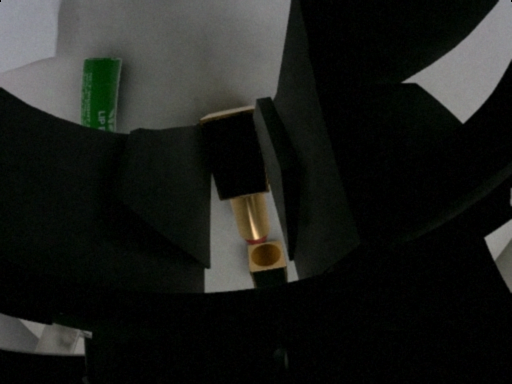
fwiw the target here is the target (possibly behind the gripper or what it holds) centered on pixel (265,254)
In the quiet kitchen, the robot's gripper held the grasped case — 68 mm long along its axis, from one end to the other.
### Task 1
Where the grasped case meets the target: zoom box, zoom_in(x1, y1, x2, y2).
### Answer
zoom_in(160, 100, 380, 320)
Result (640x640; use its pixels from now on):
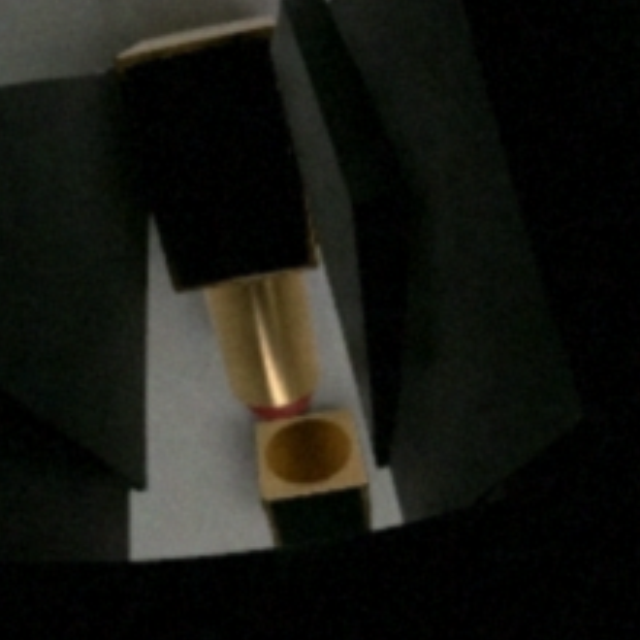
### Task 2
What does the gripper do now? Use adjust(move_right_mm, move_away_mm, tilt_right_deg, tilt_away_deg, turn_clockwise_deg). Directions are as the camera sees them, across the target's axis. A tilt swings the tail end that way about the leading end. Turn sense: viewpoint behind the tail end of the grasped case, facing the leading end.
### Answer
adjust(3.4, 6.4, 0, -6, 0)
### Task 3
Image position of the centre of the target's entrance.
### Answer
(307, 450)
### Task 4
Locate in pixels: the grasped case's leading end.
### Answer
(280, 400)
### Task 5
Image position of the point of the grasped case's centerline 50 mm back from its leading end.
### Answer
(224, 145)
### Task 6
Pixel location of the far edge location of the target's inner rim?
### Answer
(301, 419)
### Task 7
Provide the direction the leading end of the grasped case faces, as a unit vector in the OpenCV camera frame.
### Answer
[0.18, 0.89, 0.43]
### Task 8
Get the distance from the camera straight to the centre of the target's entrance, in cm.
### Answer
14.3 cm
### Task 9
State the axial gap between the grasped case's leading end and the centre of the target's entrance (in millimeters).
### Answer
22.8 mm
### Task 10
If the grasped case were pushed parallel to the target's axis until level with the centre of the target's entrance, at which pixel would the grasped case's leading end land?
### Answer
(297, 474)
